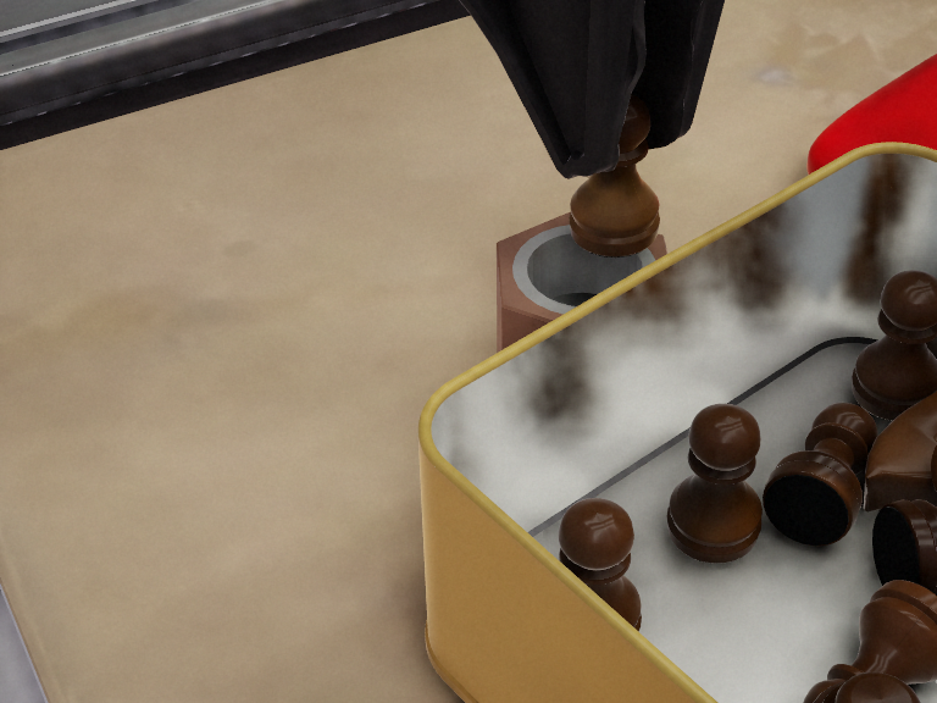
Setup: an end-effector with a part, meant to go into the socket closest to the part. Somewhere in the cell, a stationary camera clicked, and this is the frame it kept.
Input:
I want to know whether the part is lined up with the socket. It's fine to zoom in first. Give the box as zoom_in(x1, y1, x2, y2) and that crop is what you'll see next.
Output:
zoom_in(480, 140, 750, 410)
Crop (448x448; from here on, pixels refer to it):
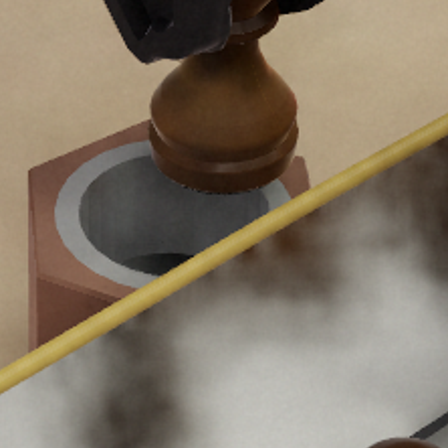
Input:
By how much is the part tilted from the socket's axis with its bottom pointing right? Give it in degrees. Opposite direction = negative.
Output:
2
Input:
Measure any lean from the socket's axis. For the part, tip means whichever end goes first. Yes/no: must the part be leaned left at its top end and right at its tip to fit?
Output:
no
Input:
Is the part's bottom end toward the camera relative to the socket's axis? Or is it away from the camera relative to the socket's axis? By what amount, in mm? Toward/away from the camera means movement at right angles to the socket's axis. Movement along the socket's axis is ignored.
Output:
away, 5.7 mm
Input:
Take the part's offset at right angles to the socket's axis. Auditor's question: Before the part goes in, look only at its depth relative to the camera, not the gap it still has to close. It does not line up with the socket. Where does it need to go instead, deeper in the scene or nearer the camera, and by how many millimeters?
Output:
Nearer the camera, 5.7 mm
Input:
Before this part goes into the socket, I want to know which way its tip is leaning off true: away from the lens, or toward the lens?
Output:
Toward the lens
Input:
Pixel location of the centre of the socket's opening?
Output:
(174, 213)
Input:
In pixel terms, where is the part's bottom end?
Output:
(222, 155)
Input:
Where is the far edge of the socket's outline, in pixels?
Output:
(178, 153)
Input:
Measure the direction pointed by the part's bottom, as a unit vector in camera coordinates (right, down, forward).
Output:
[0.04, 0.77, 0.64]
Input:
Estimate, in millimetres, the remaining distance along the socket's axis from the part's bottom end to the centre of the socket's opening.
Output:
3.8 mm
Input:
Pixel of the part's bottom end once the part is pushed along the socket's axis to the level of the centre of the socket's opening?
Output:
(221, 182)
